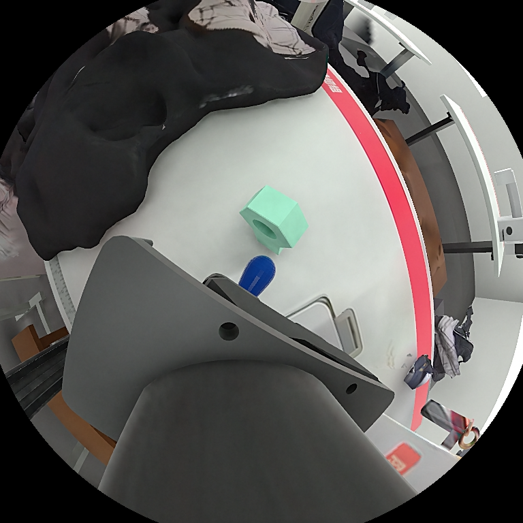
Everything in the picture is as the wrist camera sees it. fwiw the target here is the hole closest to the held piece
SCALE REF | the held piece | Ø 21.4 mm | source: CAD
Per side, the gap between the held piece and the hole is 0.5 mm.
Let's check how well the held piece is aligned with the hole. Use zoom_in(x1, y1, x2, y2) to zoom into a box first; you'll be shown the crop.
zoom_in(240, 210, 350, 320)
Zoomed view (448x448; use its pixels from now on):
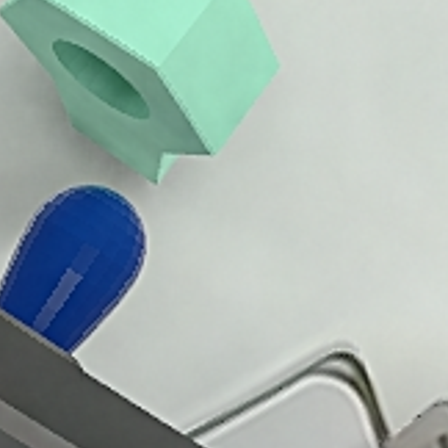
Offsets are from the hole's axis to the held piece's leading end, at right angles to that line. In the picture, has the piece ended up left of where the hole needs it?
No
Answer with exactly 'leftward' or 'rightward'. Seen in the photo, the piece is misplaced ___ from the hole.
rightward
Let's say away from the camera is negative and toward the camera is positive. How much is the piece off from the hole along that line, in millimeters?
+3.5 mm
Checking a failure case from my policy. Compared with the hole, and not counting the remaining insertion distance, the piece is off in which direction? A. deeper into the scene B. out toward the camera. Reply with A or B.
B
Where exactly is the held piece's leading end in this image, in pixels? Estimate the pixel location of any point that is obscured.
[118, 194]
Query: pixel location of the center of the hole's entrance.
[100, 80]
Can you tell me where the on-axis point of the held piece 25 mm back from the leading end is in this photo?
[41, 314]
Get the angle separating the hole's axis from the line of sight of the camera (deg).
74°
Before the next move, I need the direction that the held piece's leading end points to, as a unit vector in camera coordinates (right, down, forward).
[0.54, -0.83, 0.14]
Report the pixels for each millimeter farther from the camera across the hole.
1.5
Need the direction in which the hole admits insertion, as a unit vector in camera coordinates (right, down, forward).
[0.60, -0.79, 0.13]
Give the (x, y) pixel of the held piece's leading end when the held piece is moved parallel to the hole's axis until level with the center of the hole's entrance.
[169, 127]
